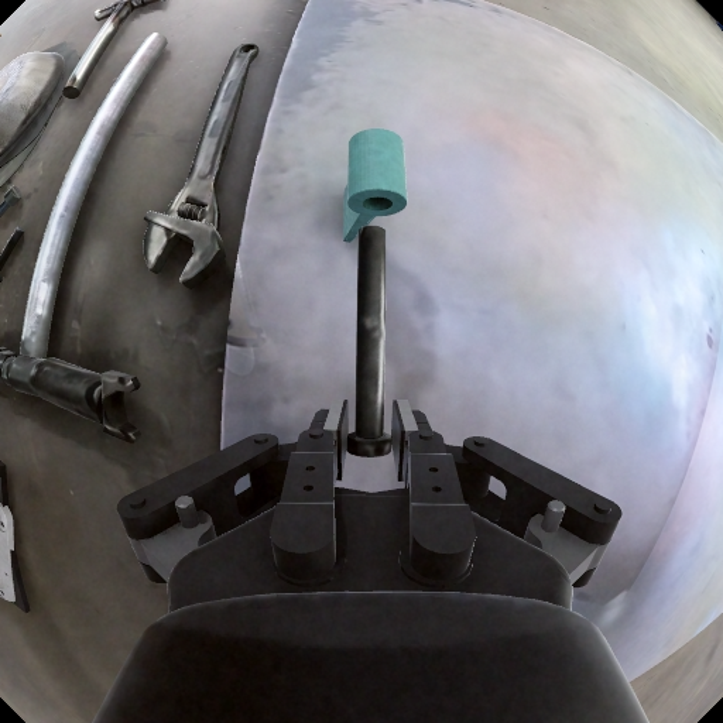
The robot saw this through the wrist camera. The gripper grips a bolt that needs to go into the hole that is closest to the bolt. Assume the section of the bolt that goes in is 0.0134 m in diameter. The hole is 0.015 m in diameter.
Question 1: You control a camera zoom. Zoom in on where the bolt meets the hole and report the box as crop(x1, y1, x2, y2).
crop(290, 150, 470, 330)
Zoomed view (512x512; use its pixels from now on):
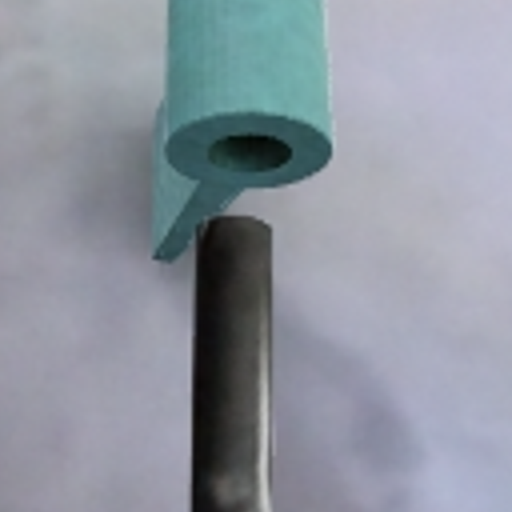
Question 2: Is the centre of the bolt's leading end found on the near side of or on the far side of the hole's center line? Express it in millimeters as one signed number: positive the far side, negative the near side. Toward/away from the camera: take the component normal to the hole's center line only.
-2.0
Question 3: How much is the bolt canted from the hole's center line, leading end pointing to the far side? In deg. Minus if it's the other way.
-3
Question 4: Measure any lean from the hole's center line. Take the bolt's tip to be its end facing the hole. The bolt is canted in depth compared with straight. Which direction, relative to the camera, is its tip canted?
Toward the camera
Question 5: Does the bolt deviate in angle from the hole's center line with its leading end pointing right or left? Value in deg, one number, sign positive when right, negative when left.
1
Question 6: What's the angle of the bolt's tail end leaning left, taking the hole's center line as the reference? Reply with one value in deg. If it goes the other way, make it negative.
1
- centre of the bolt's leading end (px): [233, 227]
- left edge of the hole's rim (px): [206, 154]
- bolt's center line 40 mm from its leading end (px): [231, 457]
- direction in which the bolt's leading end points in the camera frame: [0.01, -1.00, -0.03]
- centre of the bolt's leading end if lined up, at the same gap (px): [250, 231]
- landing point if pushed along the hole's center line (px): [232, 149]
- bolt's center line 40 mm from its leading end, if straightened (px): [236, 456]
